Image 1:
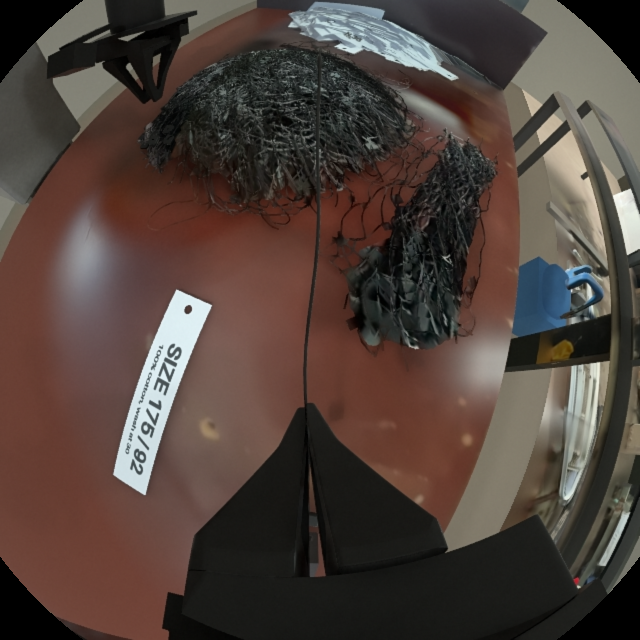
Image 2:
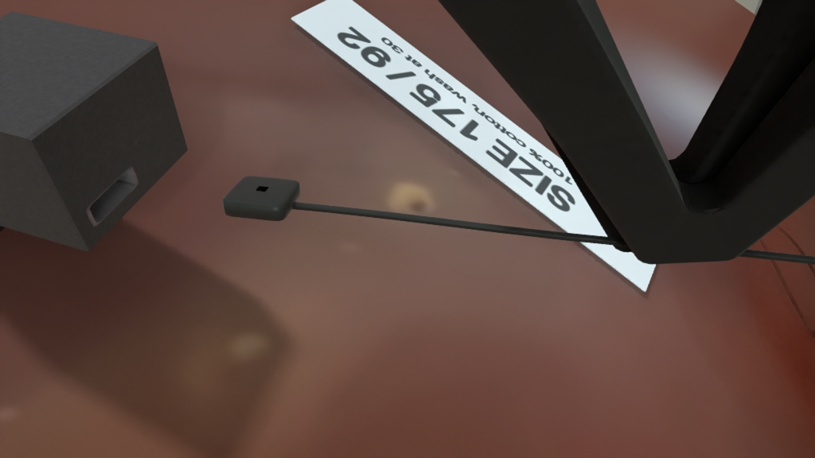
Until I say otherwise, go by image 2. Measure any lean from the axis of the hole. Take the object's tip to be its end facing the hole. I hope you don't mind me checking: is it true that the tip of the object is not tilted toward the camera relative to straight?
No
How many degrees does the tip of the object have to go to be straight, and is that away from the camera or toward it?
3°, away from the camera
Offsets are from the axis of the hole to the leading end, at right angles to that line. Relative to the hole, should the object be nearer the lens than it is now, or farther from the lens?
Farther
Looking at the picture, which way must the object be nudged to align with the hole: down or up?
Down
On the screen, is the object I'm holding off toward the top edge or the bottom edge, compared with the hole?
top
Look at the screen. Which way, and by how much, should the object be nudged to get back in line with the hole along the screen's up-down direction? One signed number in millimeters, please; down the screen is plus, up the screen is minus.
+6.0 mm
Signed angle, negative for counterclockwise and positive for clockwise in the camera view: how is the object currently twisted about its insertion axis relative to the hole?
15°
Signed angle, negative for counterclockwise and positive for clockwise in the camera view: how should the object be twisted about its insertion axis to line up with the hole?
-15°
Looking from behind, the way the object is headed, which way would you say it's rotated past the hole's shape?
Clockwise.
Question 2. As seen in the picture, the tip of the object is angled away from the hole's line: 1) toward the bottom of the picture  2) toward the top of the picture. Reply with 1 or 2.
1
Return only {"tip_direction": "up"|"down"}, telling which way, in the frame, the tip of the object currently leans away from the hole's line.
{"tip_direction": "down"}
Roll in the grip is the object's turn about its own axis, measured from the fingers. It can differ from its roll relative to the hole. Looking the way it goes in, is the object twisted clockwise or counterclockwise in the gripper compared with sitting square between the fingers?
It's twisted clockwise in the gripper.
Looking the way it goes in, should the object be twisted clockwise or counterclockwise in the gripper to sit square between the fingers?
It should be twisted counterclockwise in the gripper.
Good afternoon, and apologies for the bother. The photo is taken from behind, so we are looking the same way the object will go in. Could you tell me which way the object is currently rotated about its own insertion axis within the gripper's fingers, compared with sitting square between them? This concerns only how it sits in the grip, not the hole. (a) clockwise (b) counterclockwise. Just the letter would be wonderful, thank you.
a
